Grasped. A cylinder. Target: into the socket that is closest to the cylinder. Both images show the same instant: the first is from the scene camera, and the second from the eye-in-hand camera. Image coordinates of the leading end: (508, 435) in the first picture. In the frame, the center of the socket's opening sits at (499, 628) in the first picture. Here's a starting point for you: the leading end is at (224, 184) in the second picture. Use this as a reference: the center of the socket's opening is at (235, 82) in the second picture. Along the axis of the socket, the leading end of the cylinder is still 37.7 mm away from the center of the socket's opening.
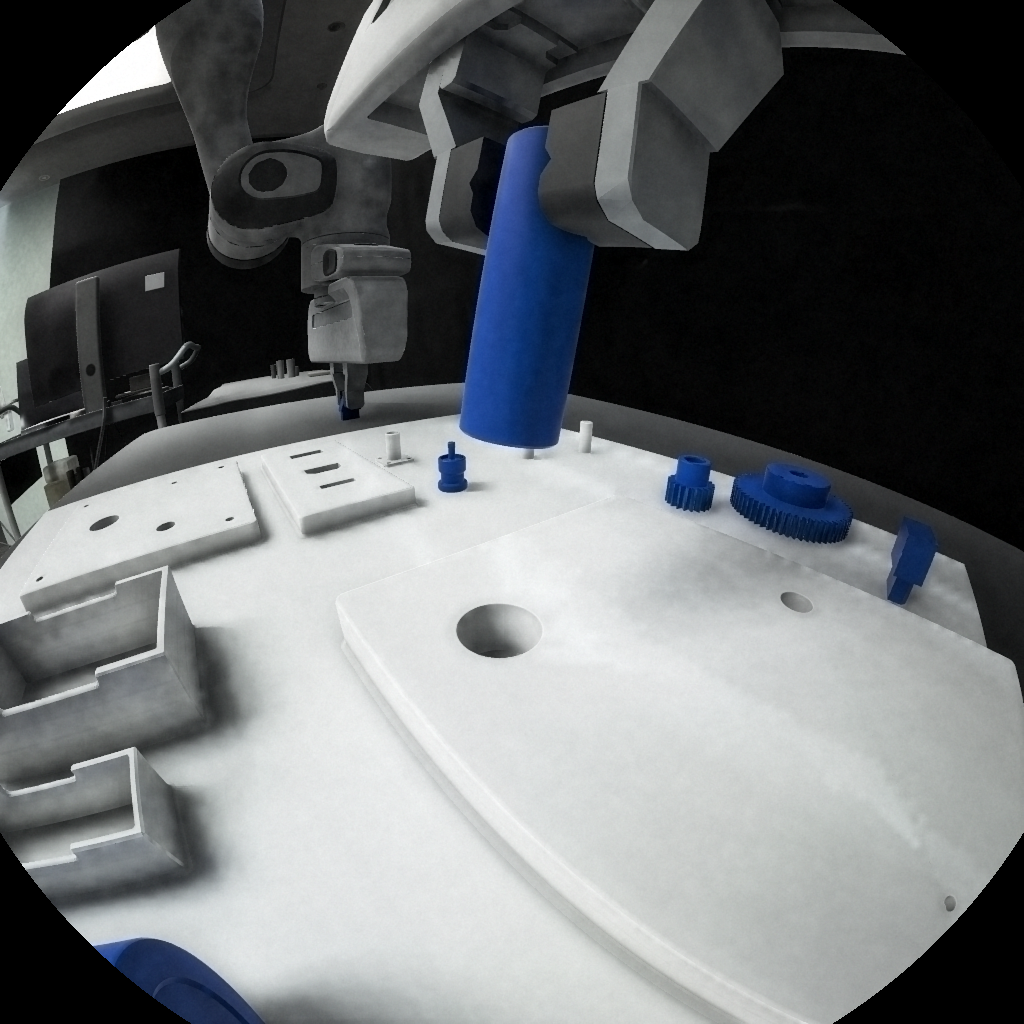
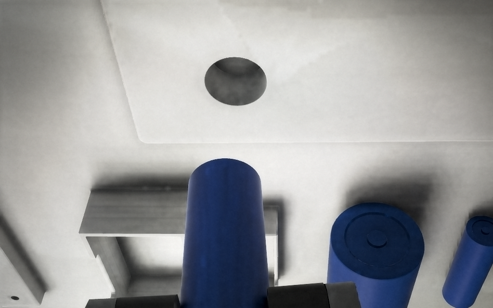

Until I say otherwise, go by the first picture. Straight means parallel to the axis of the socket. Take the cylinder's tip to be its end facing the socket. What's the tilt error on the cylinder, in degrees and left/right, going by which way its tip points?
8.3° left

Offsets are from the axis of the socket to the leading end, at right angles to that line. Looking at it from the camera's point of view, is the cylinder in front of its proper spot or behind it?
behind
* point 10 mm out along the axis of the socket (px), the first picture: (499, 586)
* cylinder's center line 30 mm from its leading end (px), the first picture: (539, 252)
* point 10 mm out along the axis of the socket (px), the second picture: (233, 107)
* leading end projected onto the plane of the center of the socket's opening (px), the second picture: (234, 76)
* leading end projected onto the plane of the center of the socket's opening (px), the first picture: (506, 623)

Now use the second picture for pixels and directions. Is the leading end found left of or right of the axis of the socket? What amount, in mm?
left, 1 mm

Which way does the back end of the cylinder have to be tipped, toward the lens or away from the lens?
Away from the lens

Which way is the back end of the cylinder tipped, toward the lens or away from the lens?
Toward the lens
